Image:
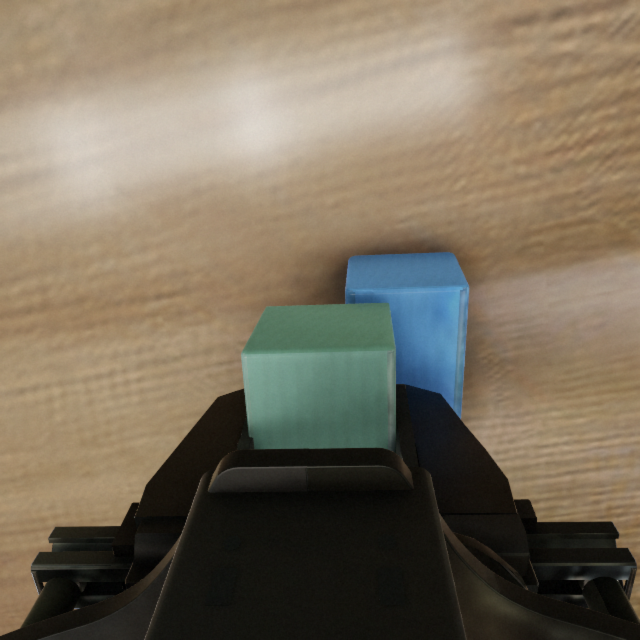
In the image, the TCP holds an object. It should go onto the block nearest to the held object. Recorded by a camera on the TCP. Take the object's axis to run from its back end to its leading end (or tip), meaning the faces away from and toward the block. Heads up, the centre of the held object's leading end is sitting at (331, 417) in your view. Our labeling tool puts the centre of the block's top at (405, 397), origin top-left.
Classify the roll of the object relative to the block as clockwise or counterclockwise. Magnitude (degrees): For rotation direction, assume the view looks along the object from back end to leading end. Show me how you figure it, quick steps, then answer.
Across its leading end, its midline runs from (274, 418) to (389, 416)
Matched to the block, that would run from (273, 418) to (389, 416)
So it's rolled about 0°
So: 0 deg
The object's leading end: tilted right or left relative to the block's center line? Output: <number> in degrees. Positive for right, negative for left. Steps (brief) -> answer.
Leading end at (331, 417)
10 mm back along its center line: (330, 437)
If it were straight, that would be at (330, 440)
The difference has a component of 0.4 px right
At about 4.11 px/mm, that's 0.4 / 4.11 = 0.1 mm
Its back end leans asin(0.1 / 10) = 1° that way, so its leading end points left
So: -1
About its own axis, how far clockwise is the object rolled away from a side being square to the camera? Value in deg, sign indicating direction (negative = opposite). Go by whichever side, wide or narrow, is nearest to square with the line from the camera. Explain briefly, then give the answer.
Across its leading end, its midline runs from (274, 418) to (389, 416)
Square to the camera, that would run from (273, 414) to (389, 420)
So it's rolled about 5° counterclockwise
So: -5
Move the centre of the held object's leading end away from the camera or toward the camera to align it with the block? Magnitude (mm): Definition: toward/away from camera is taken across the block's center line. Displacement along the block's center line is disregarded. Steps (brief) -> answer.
Leading end at (331, 417), block at (405, 397)
Gap along the axis ≈ 2.9 mm
Pushed straight on, it lands at (331, 411)
Its miss has a component of 10.4 px away from the camera
Scale that way ≈ 3.29 px/mm
Offset = 10.4 / 3.29 = 3.2 mm
So: toward, 3.2 mm
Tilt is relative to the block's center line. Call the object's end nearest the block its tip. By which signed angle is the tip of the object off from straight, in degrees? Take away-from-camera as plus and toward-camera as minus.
+4°
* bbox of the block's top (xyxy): [345, 285, 470, 490]
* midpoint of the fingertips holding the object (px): (329, 430)
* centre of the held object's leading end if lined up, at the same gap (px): (406, 403)
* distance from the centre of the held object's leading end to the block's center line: 19.6 mm
